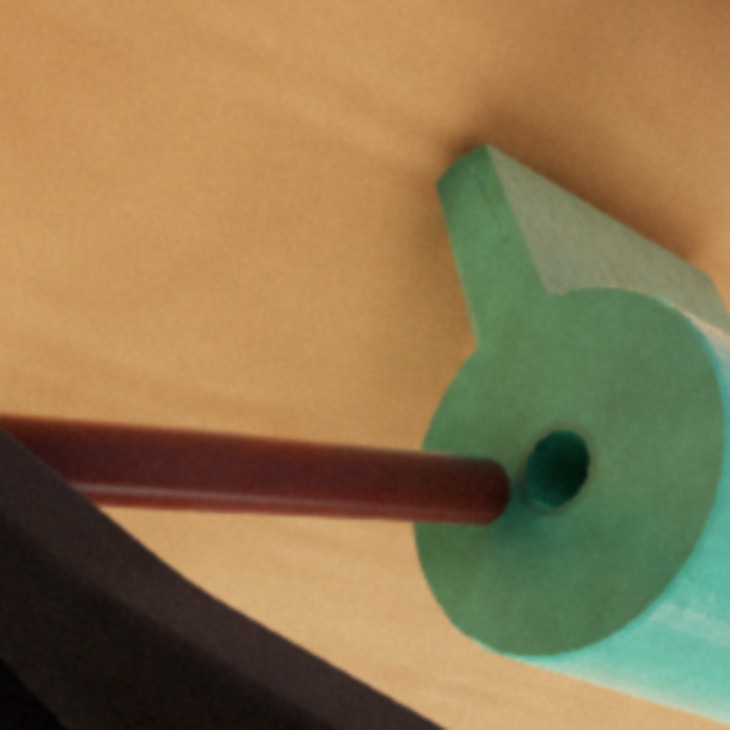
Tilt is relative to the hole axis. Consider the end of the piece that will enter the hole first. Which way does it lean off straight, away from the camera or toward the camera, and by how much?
Away from the camera, 6.0°
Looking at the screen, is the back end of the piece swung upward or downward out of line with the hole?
downward
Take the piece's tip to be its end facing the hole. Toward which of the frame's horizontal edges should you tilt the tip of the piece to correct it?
Toward the bottom edge
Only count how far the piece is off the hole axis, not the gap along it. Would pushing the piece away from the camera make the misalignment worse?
Yes
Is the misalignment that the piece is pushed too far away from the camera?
Yes
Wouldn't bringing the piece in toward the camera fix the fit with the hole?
Yes
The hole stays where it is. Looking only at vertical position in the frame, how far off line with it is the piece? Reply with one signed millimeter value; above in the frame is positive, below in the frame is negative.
-4.4 mm
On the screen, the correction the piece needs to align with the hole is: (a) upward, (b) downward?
(a) upward
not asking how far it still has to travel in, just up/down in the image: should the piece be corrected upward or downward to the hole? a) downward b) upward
b
